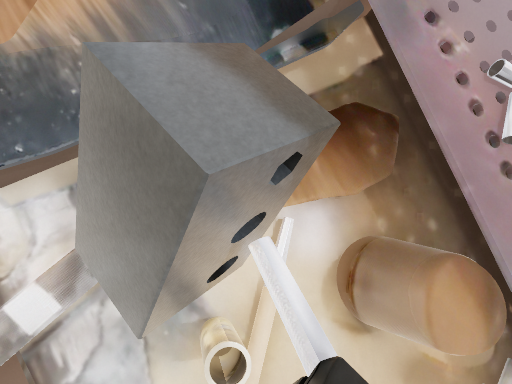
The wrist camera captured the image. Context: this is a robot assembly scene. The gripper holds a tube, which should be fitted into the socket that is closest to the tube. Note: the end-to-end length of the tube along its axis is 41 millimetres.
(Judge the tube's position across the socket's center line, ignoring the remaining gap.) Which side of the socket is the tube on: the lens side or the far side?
the lens side

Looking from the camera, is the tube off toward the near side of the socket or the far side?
Near side

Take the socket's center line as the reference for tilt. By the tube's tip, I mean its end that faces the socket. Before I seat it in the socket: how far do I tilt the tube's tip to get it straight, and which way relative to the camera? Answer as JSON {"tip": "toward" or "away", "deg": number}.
{"tip": "toward", "deg": 8}

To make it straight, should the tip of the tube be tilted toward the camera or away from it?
The tip should be tilted 8° toward the camera.

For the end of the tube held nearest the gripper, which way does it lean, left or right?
left

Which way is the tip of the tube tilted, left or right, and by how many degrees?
Right, 15 degrees

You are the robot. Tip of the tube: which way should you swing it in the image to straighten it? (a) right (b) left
b
